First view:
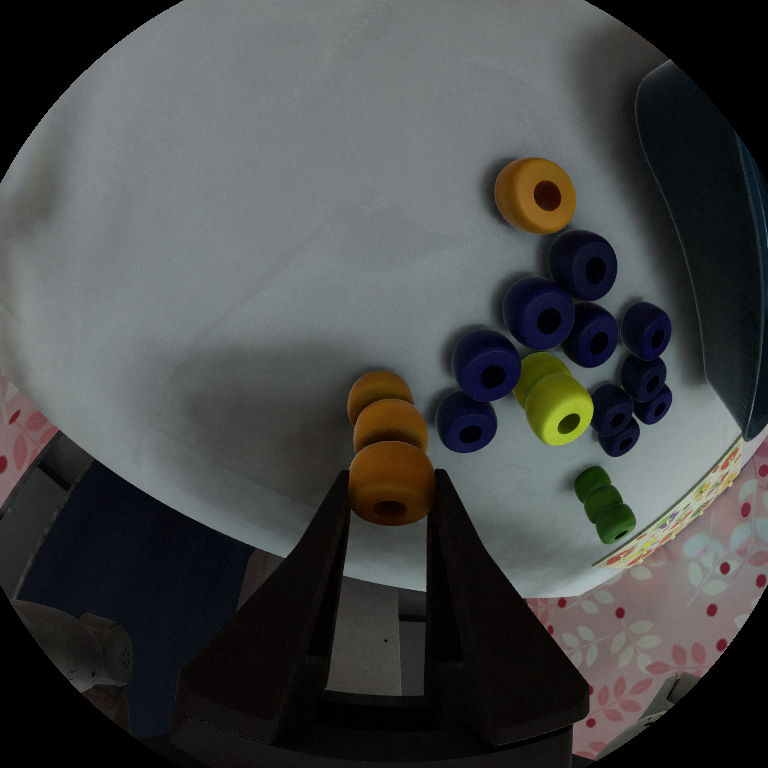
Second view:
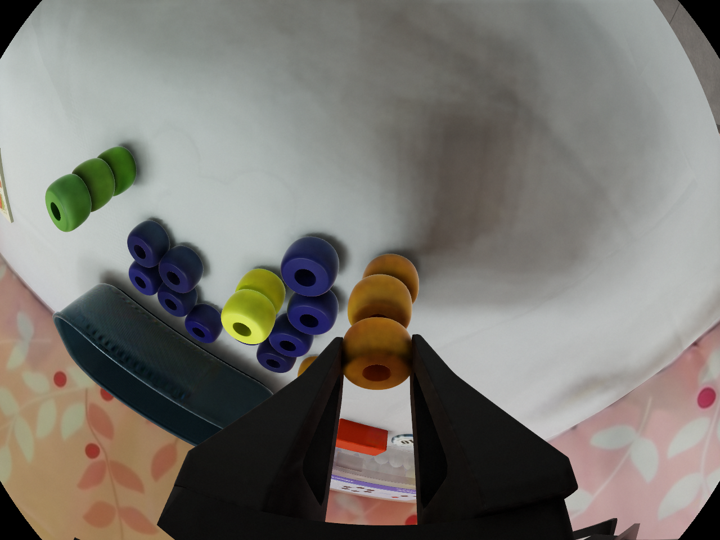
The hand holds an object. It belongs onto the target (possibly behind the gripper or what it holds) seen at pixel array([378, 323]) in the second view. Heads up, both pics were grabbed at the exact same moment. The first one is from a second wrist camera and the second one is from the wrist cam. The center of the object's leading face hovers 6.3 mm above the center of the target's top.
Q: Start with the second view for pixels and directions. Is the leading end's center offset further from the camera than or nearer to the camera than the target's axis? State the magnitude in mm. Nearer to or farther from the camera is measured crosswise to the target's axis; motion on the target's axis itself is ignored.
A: further, 2.2 mm
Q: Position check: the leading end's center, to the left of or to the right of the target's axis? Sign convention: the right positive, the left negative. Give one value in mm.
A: 0.2
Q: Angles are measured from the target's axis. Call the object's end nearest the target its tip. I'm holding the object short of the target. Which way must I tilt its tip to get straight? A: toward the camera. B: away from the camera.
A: A
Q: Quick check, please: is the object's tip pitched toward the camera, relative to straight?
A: No
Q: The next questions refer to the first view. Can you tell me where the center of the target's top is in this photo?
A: (391, 454)
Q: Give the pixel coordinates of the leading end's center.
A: (392, 463)
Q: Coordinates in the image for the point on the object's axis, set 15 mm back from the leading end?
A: (390, 500)
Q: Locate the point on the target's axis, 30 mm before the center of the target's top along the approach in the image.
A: (394, 526)
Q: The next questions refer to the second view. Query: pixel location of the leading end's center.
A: (377, 337)
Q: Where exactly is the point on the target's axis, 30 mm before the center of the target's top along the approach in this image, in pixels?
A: (371, 384)
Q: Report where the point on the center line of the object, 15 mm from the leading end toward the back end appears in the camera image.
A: (376, 366)
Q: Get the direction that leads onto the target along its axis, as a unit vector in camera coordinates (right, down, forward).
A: [0.12, -0.60, 0.79]
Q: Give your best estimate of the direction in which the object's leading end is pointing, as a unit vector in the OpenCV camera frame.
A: [0.06, -0.55, 0.84]
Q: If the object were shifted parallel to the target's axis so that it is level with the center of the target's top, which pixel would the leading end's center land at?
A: (378, 326)
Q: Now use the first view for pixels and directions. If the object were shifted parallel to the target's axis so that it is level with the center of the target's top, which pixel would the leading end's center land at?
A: (391, 450)
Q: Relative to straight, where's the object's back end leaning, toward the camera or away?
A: It's leaning away from the camera.
